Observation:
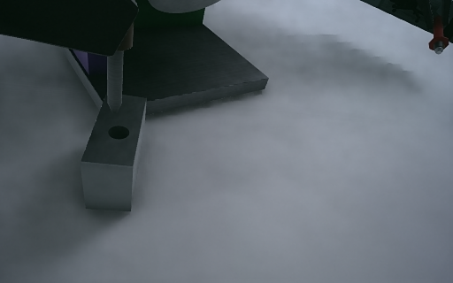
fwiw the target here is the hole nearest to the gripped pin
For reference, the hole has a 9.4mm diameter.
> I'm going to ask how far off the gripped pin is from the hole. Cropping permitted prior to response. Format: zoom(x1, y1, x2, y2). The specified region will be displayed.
zoom(90, 60, 190, 160)
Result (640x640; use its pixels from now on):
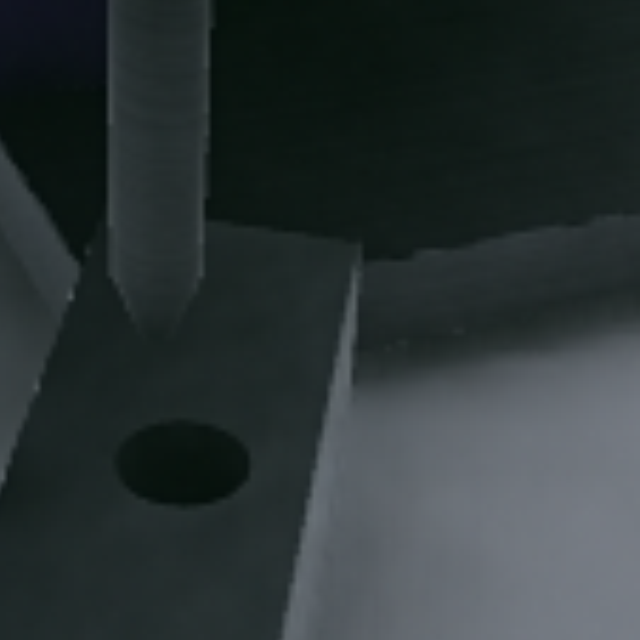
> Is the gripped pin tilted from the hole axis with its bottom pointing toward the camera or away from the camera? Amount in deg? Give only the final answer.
Away, 1°
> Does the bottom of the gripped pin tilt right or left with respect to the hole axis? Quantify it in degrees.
Left, 1°
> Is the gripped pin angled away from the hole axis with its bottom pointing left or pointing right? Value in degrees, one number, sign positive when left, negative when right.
1
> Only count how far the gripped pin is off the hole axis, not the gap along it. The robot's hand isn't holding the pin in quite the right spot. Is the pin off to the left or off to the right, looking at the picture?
It's off to the left.
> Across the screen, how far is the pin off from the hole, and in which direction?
1.9 mm to the left
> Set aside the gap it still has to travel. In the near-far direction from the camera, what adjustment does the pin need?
Move it nearer the camera.
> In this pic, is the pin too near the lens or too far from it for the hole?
Too far
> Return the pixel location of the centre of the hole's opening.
(183, 463)
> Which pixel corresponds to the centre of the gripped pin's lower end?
(155, 337)
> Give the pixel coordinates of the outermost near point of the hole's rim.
(183, 507)
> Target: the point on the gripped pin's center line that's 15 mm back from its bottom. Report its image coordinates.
(158, 164)
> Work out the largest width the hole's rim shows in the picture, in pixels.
136 px
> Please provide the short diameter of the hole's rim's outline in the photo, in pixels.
85 px
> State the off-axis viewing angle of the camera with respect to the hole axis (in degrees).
48°
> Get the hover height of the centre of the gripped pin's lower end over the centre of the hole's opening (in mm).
7.8 mm
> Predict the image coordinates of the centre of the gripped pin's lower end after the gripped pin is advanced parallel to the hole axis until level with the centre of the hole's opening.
(156, 419)
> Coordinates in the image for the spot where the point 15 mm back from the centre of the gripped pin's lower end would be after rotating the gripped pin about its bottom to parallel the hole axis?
(154, 162)
